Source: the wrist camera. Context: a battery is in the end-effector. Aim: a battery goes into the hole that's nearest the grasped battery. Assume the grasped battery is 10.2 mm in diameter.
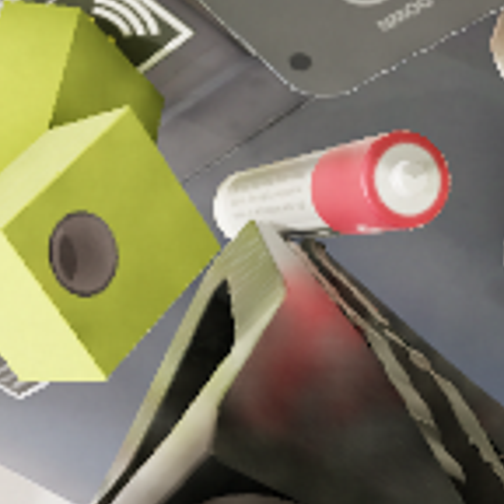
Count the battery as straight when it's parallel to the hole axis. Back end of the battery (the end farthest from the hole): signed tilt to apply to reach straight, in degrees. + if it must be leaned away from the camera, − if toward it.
21.6°

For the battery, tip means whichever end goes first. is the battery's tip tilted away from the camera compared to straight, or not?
yes

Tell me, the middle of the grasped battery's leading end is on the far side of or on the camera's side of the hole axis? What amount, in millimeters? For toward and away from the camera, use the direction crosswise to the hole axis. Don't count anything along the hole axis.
8.9 mm to the far side
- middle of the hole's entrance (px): (84, 253)
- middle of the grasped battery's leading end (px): (247, 208)
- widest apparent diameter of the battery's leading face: 74 px
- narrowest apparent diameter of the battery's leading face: 68 px
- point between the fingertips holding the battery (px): (265, 268)
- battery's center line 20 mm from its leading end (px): (310, 197)
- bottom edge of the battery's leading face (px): (253, 245)
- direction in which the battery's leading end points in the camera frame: [-0.26, 0.06, 0.96]
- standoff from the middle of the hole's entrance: 27.5 mm
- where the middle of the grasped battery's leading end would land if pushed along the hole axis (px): (126, 229)
